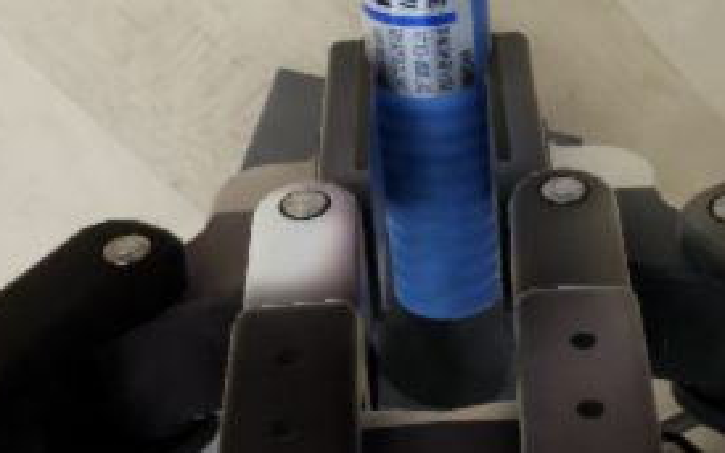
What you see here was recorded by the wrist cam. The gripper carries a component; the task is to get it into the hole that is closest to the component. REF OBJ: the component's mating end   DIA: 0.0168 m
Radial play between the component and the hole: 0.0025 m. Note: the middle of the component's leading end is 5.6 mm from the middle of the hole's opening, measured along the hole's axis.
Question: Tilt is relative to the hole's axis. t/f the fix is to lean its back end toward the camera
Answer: true
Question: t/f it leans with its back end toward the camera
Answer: false
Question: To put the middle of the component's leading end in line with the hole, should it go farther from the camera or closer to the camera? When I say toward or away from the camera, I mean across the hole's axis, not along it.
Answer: closer
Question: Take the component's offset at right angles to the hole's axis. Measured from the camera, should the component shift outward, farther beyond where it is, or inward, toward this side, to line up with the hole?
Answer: Inward
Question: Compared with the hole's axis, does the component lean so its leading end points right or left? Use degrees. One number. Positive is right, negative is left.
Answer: 16
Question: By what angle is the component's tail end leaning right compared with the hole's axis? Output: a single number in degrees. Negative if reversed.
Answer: -16
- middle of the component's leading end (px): (449, 286)
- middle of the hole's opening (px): (444, 350)
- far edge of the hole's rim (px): (458, 298)
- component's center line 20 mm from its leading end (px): (440, 175)
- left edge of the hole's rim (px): (374, 331)
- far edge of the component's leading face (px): (460, 254)
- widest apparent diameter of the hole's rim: 144 px
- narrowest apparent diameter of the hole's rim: 111 px
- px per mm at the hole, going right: 6.7
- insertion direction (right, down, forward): [-0.21, 0.69, 0.69]
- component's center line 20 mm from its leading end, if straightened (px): (474, 193)
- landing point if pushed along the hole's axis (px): (443, 310)
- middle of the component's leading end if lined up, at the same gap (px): (451, 327)
